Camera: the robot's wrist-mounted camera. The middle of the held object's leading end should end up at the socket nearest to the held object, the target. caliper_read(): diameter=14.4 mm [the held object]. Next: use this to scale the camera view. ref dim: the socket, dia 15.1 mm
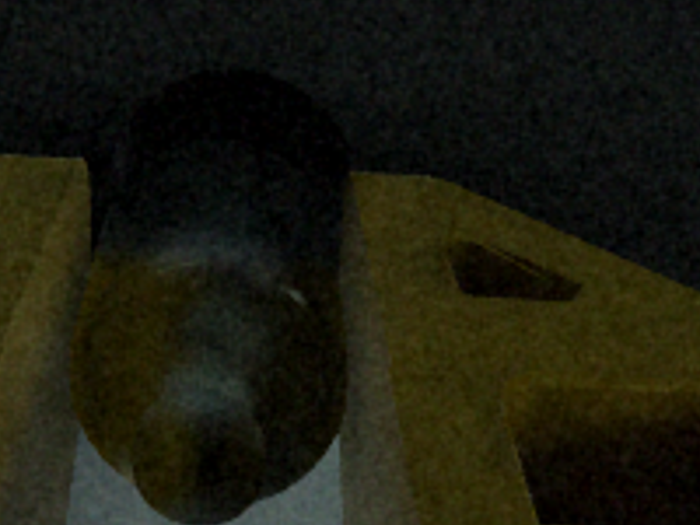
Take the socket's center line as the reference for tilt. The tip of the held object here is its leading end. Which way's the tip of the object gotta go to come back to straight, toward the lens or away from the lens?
Away
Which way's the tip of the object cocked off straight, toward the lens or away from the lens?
Toward
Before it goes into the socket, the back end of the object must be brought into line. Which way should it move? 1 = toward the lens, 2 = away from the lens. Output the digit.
1
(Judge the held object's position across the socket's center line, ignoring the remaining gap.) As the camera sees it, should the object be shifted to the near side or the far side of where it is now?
the near side
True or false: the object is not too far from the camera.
False
